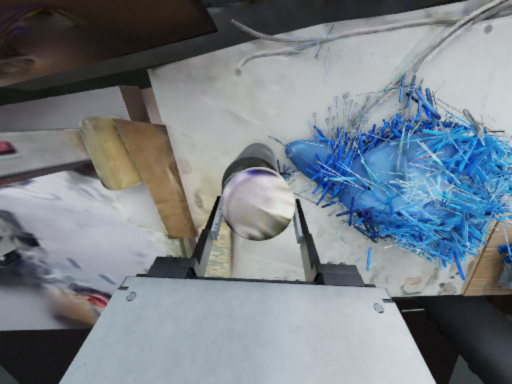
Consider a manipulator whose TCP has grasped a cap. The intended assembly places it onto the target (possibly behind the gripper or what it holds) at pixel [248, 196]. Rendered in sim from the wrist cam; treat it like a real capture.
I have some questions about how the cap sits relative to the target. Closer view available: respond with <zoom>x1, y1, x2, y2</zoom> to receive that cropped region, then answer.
<zoom>210, 120, 350, 260</zoom>
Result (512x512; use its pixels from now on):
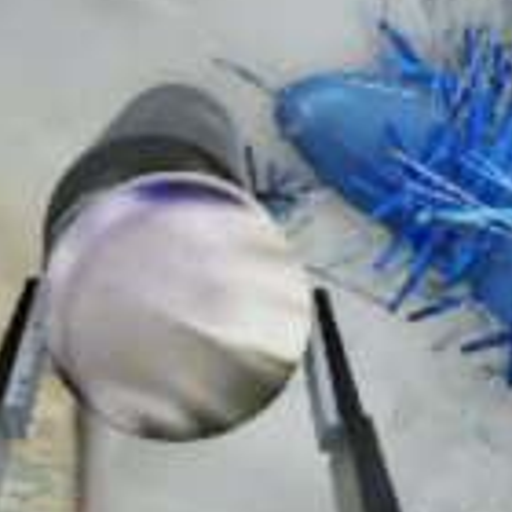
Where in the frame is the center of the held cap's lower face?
(177, 291)
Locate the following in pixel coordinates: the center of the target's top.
(140, 279)
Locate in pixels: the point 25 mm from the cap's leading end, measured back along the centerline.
(173, 317)
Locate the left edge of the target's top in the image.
(41, 259)
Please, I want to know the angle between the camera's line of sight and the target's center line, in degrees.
23°
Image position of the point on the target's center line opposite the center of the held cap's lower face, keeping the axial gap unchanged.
(138, 286)
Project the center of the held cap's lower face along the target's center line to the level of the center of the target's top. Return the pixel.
(178, 283)
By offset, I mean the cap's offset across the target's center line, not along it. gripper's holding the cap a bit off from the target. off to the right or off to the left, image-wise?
to the right
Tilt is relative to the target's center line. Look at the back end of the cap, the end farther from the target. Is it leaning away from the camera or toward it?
Toward it
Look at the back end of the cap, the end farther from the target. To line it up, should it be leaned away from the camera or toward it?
Away
